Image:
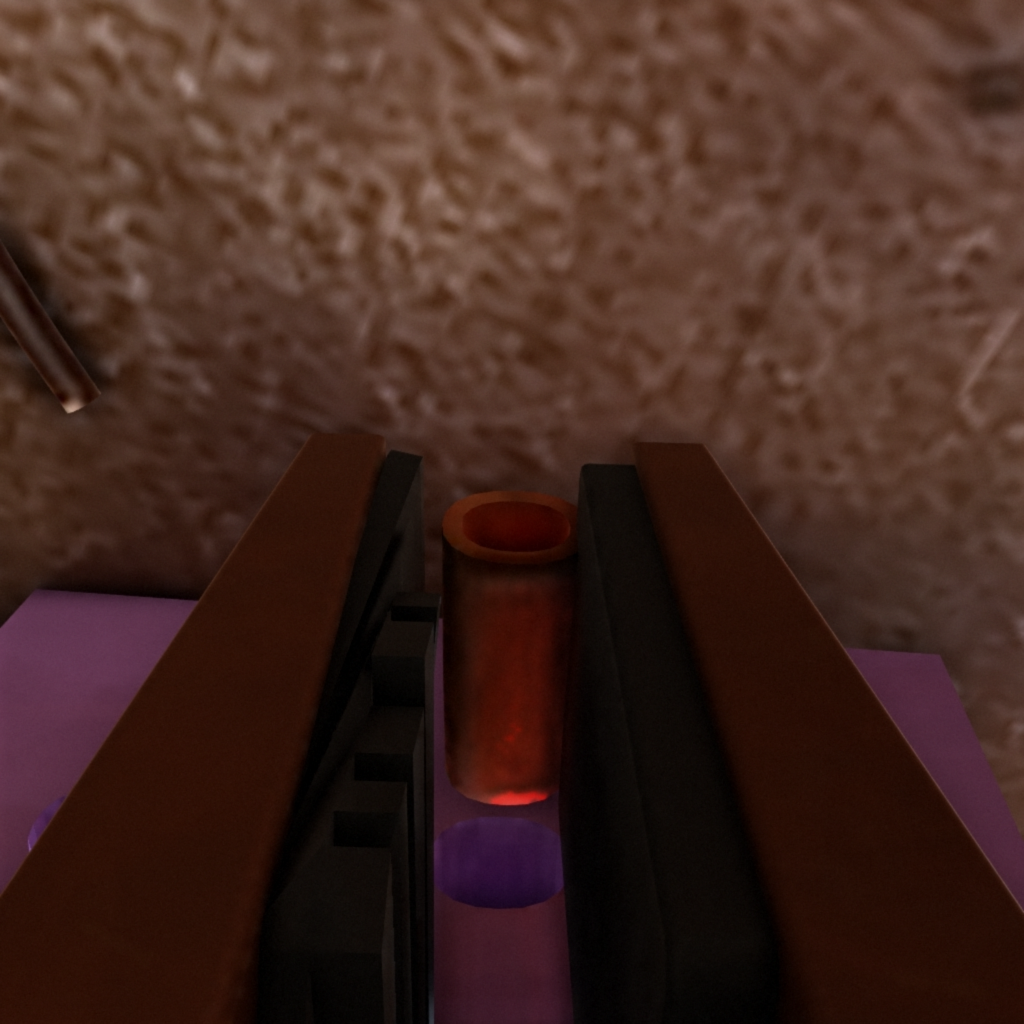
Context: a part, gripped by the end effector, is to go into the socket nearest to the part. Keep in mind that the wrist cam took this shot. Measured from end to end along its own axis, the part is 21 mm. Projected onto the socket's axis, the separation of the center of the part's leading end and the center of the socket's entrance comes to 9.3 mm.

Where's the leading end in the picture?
[506, 764]

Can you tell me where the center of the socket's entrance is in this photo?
[499, 860]

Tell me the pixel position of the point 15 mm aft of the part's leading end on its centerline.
[512, 599]

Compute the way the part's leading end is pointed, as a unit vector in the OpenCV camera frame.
[-0.03, 0.81, 0.59]

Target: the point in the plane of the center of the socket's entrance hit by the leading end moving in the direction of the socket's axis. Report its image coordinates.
[503, 861]

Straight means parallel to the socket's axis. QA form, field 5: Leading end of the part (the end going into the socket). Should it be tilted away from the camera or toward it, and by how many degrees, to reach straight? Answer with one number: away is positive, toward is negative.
-8°

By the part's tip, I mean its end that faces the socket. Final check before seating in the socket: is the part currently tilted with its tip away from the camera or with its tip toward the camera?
It is tilted with its tip 8° away from the camera.
